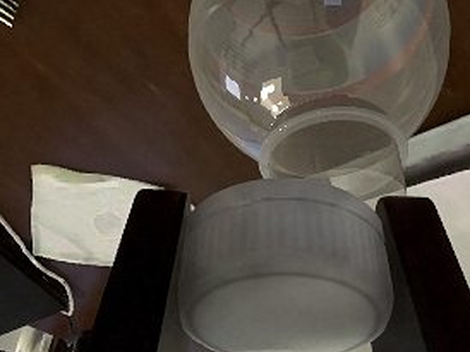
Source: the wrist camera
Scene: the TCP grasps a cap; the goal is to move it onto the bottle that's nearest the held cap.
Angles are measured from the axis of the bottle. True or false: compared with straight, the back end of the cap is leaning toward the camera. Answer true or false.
true
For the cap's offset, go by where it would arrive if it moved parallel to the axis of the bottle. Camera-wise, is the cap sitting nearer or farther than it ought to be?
nearer
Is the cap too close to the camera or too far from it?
Too close
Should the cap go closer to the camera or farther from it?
Farther
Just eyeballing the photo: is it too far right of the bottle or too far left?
It's too far left.
